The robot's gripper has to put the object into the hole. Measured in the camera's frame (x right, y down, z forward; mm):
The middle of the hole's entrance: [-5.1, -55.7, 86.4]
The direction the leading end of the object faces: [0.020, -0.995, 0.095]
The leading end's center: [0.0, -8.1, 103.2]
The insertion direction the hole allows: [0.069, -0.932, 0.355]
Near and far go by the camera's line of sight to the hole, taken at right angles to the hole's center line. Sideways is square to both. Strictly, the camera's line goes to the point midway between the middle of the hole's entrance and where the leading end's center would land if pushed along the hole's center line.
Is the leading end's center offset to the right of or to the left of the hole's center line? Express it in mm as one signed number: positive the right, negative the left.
+10.5
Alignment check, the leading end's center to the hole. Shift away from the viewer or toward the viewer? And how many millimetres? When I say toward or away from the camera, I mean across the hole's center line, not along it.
toward, 31.8 mm
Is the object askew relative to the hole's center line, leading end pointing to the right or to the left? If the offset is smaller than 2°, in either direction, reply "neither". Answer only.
left
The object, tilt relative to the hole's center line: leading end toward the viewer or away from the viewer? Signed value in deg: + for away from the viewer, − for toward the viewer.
-15
